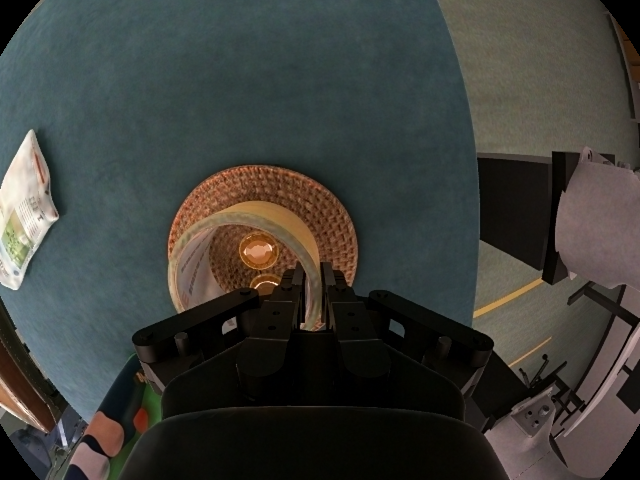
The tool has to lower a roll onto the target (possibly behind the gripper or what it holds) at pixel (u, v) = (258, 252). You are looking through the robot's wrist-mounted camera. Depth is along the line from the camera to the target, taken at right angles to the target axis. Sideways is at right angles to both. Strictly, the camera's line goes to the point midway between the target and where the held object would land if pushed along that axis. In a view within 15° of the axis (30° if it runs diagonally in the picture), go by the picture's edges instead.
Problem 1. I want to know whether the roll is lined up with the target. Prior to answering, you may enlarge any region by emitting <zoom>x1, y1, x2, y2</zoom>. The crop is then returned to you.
<zoom>190, 150, 390, 350</zoom>
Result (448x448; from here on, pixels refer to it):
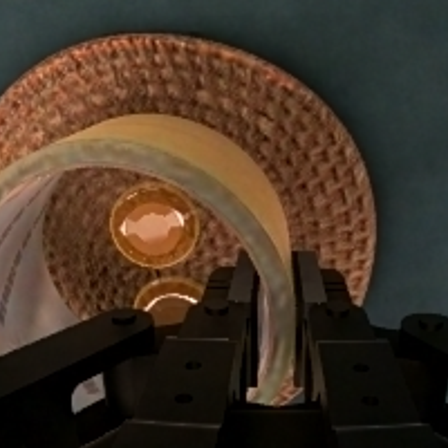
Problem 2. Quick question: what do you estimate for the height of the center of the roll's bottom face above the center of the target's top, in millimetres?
5.0 mm
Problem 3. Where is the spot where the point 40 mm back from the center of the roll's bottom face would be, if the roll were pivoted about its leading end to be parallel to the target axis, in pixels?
x=134, y=309
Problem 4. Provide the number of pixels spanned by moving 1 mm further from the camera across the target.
2.8
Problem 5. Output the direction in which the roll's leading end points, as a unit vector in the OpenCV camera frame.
[-0.03, -0.26, 0.97]
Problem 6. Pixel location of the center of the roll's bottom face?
x=152, y=251
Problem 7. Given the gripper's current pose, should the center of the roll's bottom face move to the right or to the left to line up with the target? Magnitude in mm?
Left, 2.1 mm
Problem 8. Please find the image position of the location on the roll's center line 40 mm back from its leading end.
x=122, y=303
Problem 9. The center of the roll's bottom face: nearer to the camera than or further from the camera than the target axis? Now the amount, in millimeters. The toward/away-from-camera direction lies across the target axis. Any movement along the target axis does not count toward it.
Further, 5.3 mm
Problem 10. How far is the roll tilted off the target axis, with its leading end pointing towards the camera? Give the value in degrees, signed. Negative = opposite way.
-1
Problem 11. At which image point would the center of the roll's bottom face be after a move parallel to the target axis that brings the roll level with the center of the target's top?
x=154, y=245
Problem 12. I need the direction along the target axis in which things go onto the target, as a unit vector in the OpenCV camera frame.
[-0.10, -0.30, 0.95]
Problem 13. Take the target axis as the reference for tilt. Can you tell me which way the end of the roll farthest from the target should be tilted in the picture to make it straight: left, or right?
Right
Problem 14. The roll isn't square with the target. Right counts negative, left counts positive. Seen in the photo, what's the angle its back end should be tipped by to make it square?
-5°
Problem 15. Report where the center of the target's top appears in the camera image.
x=153, y=229
